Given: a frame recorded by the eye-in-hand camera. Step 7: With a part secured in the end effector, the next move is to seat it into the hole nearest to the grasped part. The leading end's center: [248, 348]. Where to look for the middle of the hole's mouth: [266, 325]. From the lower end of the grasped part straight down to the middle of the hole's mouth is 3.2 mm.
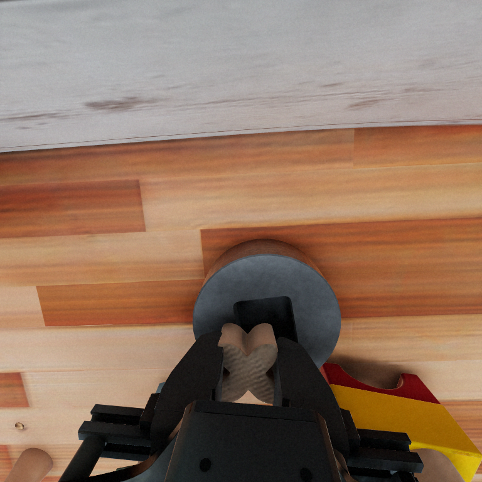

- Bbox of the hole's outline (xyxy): [231, 293, 299, 355]
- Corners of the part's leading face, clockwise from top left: [221, 323], [273, 322], [274, 373], [223, 374]
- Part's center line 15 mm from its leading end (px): [248, 362]
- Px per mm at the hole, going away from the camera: 1.8
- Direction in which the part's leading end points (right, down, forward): [0.03, -0.03, 1.00]
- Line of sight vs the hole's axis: 30°
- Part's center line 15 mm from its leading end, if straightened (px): [248, 369]
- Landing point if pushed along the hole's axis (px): [248, 344]
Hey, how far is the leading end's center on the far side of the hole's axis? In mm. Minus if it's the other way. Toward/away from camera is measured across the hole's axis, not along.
+10.5
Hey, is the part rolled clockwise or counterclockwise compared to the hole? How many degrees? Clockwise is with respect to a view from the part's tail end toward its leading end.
8° clockwise
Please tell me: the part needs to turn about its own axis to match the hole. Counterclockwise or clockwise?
Counterclockwise
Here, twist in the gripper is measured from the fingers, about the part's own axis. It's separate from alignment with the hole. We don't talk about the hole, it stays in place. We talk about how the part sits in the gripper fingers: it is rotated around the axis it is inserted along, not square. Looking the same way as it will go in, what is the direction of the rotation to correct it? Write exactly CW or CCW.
CW
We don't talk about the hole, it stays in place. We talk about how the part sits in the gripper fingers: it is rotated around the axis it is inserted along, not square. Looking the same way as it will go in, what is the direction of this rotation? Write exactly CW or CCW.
CCW
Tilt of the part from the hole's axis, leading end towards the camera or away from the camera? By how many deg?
12° away
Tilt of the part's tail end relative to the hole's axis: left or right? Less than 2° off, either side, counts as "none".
none
